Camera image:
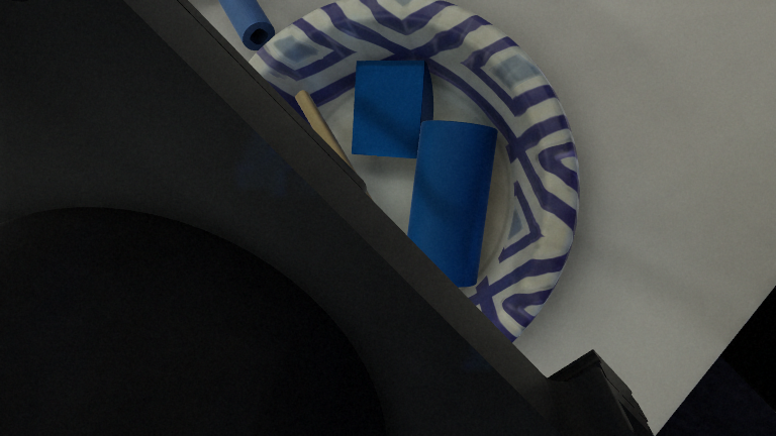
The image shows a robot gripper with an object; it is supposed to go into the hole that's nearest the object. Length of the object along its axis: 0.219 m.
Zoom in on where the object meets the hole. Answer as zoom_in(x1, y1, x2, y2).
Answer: zoom_in(210, 0, 390, 180)
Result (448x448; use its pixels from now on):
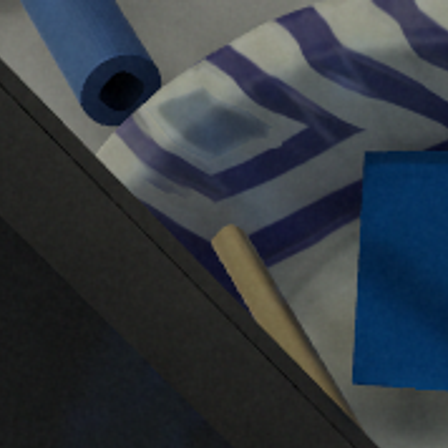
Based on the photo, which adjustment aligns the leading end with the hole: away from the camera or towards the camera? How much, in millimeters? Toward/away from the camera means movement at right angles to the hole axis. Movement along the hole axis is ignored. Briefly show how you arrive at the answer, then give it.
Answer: Leading end at (228, 238), hole at (121, 91)
Gap along the axis ≈ 39.6 mm
Pushed straight in, it lands at (132, 82)
Its miss has a component of 2.6 px towards the camera
Scale that way ≈ 4.64 px/mm
Offset = 2.6 / 4.64 = 0.6 mm
=> Away, 0.6 mm
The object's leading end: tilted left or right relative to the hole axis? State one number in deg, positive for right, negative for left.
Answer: 1
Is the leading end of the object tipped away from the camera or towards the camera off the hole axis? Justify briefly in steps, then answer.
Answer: Leading end at (228, 238)
20 mm back along its center line: (278, 322)
If it were straight, that would be at (282, 326)
The difference has a component of 5.4 px towards the camera
At about 3.83 px/mm, that's 5.4 / 3.83 = 1.4 mm
Its tail end leans asin(1.4 / 20) = 4° that way, so its leading end points away from the camera
=> Away
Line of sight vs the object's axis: 46°
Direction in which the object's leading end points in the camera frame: [-0.47, -0.76, 0.45]
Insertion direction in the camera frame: [-0.49, -0.78, 0.38]
